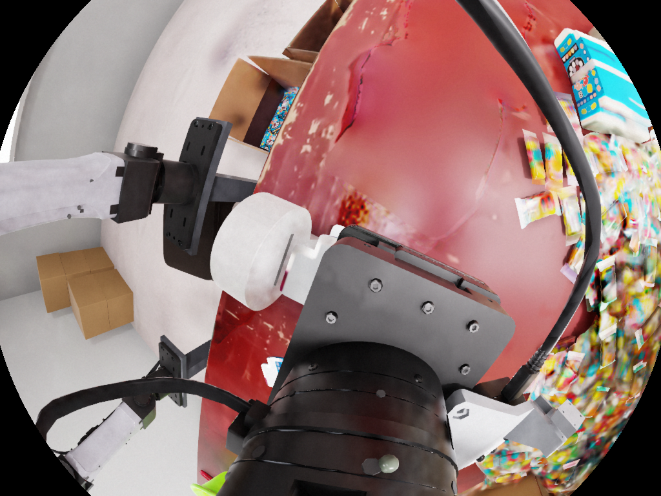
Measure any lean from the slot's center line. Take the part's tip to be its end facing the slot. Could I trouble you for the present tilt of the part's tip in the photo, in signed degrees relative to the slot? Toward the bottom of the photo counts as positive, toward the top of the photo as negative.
+3°

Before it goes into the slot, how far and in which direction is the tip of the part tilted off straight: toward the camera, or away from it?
5° toward the camera

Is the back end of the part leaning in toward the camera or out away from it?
away

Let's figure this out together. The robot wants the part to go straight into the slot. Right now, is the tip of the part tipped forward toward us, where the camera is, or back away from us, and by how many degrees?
Forward toward us, 5 degrees.

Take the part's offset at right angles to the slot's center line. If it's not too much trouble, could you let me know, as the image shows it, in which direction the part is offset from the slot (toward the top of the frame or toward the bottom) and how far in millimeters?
Toward the bottom of the frame, 2.7 mm

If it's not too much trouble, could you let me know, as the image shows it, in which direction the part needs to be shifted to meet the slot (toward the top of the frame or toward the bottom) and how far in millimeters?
Toward the top of the frame, 2.7 mm

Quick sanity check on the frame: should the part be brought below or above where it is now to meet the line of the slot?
Above
